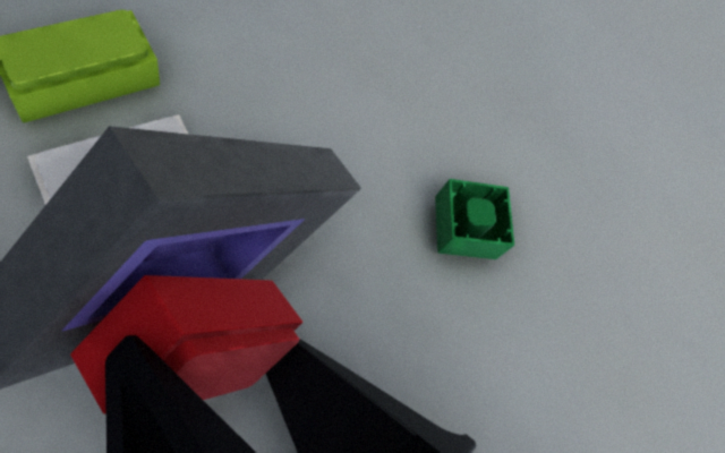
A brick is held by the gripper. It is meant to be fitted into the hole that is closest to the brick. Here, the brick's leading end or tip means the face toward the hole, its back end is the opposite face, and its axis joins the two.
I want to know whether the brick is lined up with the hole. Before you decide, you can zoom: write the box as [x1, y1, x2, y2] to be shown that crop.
[0, 13, 440, 453]
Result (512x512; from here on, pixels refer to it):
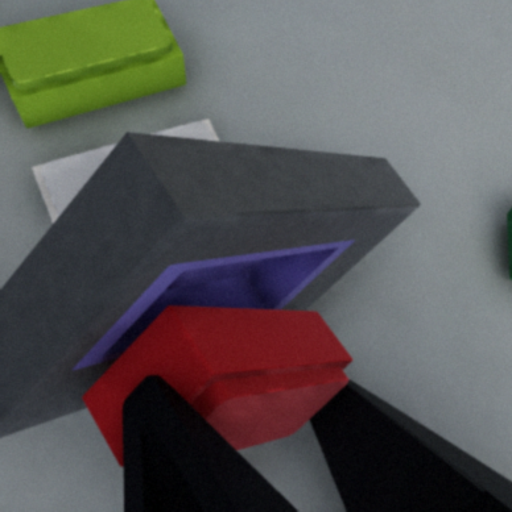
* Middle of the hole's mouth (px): (236, 294)
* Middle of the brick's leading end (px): (216, 347)
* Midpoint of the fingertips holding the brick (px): (237, 377)
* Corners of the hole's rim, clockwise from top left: (183, 270), (339, 247), (271, 310), (101, 356)
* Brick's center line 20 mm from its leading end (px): (256, 408)
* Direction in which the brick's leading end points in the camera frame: [-0.61, -0.72, 0.32]
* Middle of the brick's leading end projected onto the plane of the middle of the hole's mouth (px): (200, 324)
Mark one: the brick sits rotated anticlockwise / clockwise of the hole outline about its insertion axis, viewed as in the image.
clockwise
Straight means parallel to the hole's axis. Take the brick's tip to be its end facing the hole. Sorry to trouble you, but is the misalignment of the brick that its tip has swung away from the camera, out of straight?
Yes
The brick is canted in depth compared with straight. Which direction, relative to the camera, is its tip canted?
Away from the camera
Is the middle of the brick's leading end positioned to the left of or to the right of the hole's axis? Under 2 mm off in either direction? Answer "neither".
Left
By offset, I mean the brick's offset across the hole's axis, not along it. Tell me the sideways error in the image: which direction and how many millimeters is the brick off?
Left, 11.6 mm
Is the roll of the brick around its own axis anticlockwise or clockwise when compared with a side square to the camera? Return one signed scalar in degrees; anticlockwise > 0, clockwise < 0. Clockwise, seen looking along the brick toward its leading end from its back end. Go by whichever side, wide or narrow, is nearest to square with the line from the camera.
32
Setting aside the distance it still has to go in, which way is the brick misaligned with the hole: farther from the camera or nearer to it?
Farther
